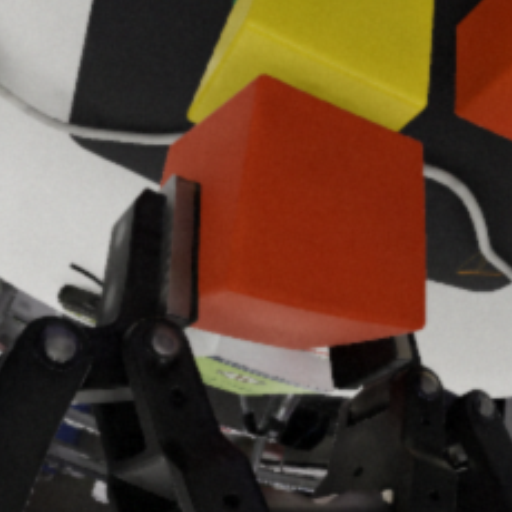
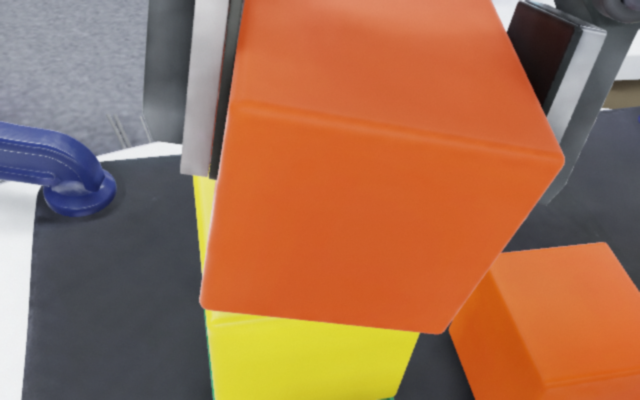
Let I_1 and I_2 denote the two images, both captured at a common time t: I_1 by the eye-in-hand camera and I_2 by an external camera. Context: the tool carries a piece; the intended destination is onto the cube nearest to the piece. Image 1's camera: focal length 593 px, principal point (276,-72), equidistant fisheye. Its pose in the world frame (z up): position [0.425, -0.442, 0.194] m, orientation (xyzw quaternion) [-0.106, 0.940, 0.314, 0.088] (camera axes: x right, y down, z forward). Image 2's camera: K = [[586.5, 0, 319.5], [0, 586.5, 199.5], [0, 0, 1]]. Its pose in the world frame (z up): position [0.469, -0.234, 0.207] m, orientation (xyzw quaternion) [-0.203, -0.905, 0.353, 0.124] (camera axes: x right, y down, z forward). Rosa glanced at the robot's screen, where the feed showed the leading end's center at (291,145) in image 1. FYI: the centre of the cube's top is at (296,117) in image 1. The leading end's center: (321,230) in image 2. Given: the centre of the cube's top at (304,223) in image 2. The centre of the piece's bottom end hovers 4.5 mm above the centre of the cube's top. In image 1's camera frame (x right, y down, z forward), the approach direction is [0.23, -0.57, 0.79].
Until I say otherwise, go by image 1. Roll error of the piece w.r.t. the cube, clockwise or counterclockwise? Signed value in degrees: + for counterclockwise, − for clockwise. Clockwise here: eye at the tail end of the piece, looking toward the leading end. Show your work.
Across its leading end, its midline runs from (209,110) to (363,172)
Matched to the cube, that would run from (202,118) to (372,166)
So it's rolled about 11° clockwise
Answer: -11

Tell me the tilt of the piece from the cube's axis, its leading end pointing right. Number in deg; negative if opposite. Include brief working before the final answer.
Leading end at (291,145)
30 mm back along its center line: (279,250)
If it were straight, that would be at (263,244)
The difference has a component of 16.7 px right
At about 4.22 px/mm, that's 16.7 / 4.22 = 4.0 mm
Its tail end leans asin(4.0 / 30) = 8° that way, so its leading end points left
Answer: -8

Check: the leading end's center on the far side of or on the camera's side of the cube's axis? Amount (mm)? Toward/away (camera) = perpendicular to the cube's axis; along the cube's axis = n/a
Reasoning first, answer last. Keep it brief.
Image 1: leading end at (291,145), cube at (296,117)
Image 2: leading end at (321,230), cube at (304,223)
Let g be the gap along the axis, d the offset away from image 1's camera, and s the offset to the right in image 1
s ≈ 0.6 mm
In image 1 it looks 7.6 mm out along the axis: 0.82 g + 0.58 d = 7.6
In image 2 it looks -1.1 mm out along the axis: 0.66 g - 0.64 d + 0.39 s = -1.1
Solving: g = 4.5 mm, d = 6.7 mm
Answer: 6.7 mm to the far side

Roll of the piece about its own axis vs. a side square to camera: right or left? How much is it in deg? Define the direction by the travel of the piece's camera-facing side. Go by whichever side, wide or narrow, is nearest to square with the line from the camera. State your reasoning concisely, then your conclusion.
Across its leading end, its midline runs from (209,110) to (363,172)
Square to the camera, that would run from (198,133) to (384,152)
So it's rolled about 32° right
Answer: 32° right

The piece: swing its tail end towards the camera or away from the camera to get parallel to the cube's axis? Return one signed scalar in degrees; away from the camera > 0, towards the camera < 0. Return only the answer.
-4

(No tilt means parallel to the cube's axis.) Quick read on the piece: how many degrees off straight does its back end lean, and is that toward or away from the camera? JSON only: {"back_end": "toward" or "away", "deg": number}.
{"back_end": "away", "deg": 4}
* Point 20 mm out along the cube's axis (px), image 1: (278,181)
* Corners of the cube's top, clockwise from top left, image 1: (244,21), (429,107), (335,186), (183,120)
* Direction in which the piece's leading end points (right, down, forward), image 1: [0.11, -0.65, 0.75]
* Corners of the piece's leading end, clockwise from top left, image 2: (221,140), (410,170), (443,338), (197,313)
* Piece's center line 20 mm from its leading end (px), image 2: (344,166)
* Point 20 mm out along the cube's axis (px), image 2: (310,161)
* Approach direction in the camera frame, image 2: [-0.08, 0.69, 0.72]
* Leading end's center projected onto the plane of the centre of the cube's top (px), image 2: (320,242)
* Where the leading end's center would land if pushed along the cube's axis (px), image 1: (295,131)

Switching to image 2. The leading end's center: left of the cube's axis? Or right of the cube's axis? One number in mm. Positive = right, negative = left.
+4.2

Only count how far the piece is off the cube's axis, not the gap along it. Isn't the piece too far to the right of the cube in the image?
Yes

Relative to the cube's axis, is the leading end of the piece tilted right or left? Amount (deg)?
9° left

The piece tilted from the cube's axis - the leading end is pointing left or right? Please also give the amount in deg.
9° left
